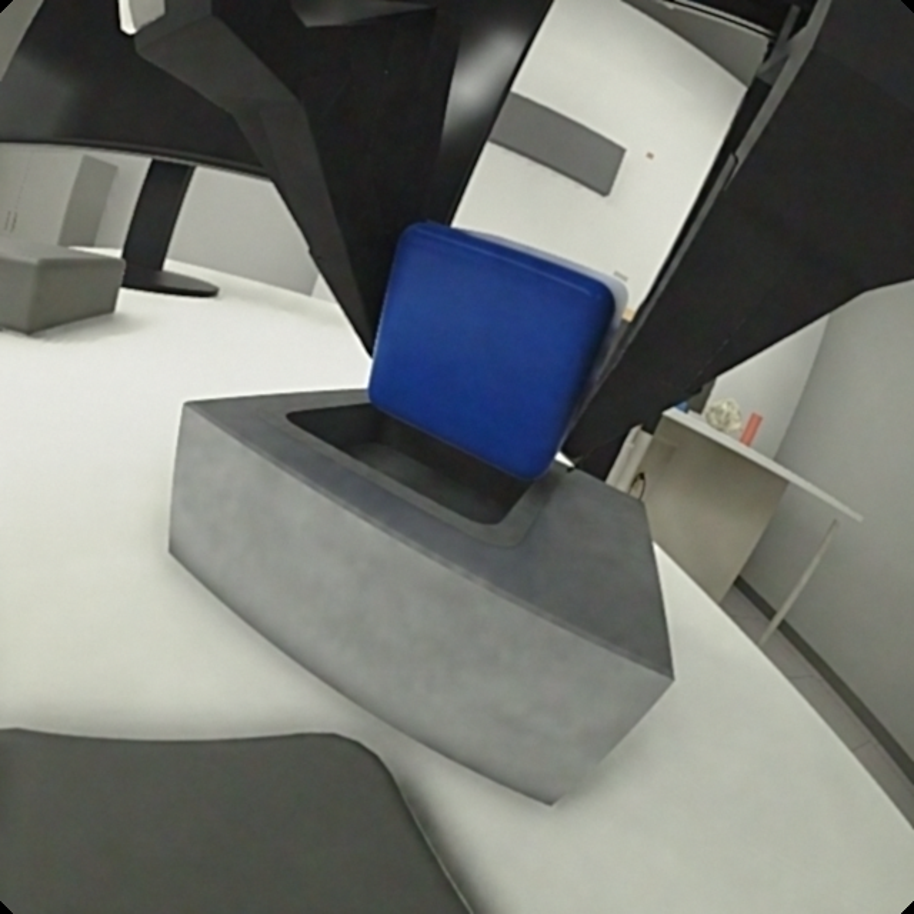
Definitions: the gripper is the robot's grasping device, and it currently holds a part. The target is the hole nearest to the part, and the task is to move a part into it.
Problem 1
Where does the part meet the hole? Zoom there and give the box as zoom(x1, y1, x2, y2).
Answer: zoom(190, 100, 740, 650)
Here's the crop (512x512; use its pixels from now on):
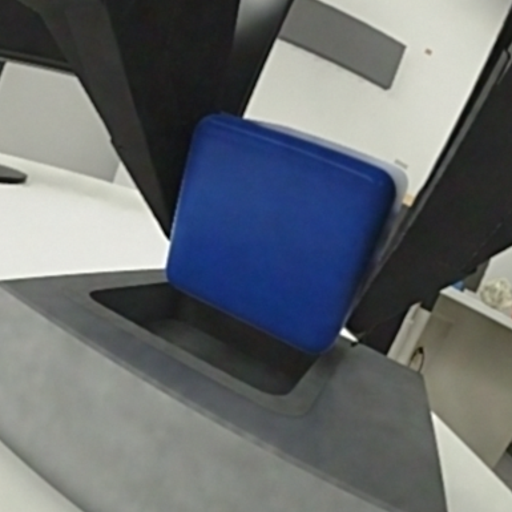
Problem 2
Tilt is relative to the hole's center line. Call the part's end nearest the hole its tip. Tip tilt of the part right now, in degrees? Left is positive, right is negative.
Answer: -4°
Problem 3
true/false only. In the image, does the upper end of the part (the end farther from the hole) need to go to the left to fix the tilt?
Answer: false
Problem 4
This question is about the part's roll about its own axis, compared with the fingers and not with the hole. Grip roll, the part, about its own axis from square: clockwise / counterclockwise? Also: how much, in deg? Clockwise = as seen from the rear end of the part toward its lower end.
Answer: clockwise, 1°
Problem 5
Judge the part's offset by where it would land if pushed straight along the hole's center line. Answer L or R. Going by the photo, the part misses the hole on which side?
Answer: R
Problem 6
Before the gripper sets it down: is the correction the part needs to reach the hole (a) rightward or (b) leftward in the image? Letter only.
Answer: b
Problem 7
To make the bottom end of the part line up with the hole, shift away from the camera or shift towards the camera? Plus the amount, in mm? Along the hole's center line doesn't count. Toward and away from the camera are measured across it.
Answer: towards, 18.5 mm
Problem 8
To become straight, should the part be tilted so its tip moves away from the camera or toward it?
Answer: It should be tilted so its tip moves toward the camera.
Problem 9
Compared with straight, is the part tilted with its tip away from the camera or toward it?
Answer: It's tilted with its tip away from the camera.
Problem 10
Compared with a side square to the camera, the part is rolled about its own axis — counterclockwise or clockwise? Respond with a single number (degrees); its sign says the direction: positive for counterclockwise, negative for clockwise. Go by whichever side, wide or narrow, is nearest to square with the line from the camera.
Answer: -16
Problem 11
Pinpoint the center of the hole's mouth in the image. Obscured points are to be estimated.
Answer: [219, 323]
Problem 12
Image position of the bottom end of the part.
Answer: [269, 294]
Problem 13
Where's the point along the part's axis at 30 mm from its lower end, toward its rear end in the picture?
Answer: [307, 179]
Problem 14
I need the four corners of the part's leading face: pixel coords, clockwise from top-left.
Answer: [160, 286], [238, 249], [356, 302], [317, 364]
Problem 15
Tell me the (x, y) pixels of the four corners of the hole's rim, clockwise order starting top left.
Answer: [79, 292], [186, 279], [327, 347], [281, 402]
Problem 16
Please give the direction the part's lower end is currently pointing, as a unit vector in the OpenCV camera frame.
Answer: [-0.26, 0.82, 0.52]
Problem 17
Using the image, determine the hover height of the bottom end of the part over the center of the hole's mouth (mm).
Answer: 5.9 mm
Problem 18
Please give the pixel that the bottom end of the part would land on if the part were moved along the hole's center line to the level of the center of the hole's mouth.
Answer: [261, 316]
